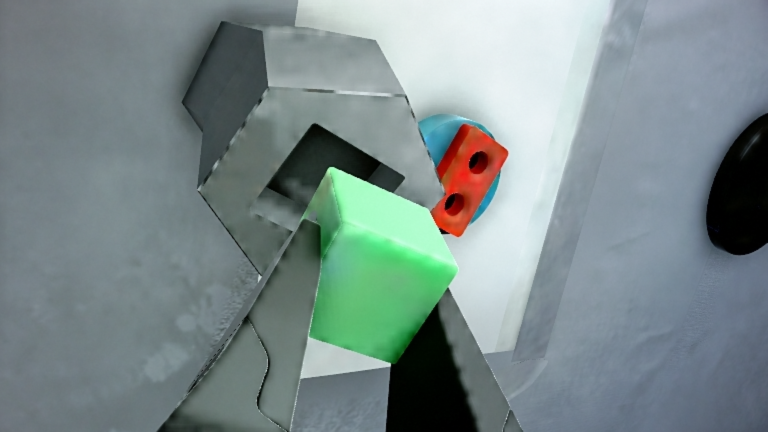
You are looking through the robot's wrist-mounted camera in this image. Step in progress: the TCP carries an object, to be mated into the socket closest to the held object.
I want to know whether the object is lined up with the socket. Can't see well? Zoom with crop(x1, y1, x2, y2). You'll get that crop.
crop(140, 50, 510, 420)
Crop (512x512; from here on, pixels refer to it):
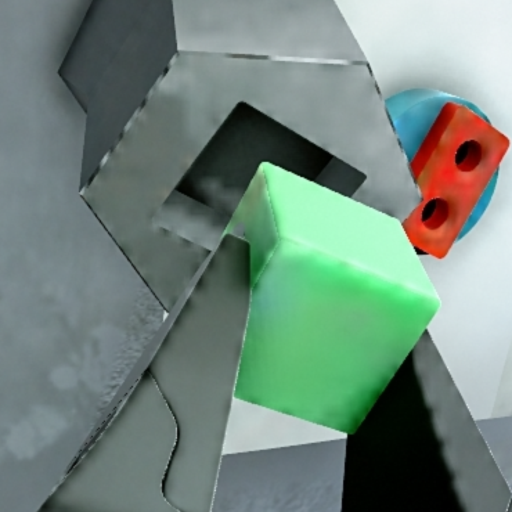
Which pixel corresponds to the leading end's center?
[296, 254]
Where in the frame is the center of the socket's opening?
[260, 198]
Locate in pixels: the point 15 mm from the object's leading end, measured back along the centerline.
[308, 300]
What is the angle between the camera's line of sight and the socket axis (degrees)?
34°
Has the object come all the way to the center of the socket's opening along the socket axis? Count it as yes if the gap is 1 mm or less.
no
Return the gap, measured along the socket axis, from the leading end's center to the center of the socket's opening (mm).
17 mm
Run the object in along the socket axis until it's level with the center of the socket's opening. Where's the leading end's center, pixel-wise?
[282, 202]
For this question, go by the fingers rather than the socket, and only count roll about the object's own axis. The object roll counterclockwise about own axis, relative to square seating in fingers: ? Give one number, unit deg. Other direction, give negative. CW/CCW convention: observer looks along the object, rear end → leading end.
1
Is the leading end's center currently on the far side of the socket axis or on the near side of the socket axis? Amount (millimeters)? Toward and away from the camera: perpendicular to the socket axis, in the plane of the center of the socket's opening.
far side, 2 mm
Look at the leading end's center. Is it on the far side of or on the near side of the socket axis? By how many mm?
far side, 2 mm
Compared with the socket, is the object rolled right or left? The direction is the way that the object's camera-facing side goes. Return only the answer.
left
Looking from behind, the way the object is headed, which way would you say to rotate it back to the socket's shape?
Clockwise.
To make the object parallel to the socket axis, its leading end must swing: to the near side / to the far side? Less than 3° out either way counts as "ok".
near side
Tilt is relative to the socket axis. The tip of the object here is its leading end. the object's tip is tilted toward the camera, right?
no
